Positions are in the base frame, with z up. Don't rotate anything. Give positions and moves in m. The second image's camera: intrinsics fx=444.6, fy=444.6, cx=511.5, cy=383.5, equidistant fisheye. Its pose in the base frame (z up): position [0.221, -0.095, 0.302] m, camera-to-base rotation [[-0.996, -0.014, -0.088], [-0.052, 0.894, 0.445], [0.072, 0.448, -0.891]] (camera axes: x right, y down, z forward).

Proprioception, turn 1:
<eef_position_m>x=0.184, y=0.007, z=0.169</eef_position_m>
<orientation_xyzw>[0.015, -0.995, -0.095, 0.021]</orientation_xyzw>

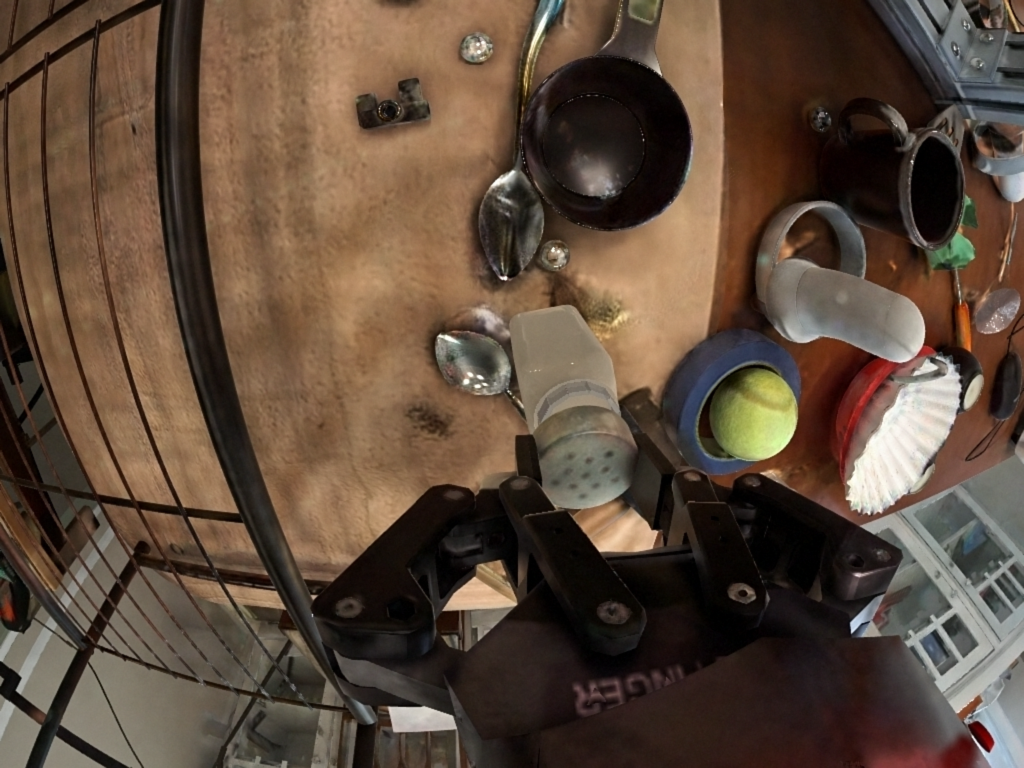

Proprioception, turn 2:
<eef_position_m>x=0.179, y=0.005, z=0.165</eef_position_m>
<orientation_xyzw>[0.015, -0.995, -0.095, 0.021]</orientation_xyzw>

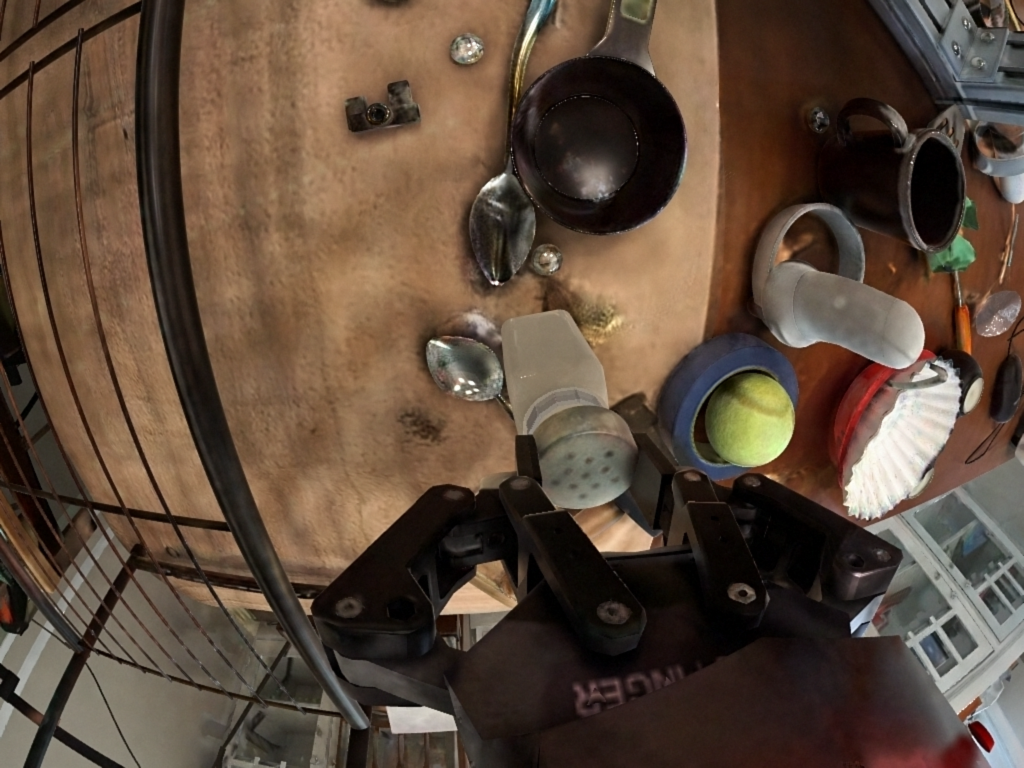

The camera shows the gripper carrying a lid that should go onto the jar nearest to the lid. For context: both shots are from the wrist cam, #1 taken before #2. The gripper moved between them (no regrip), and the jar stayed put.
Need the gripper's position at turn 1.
x=0.184, y=0.007, z=0.169

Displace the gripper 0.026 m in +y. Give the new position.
x=0.179, y=0.031, z=0.165
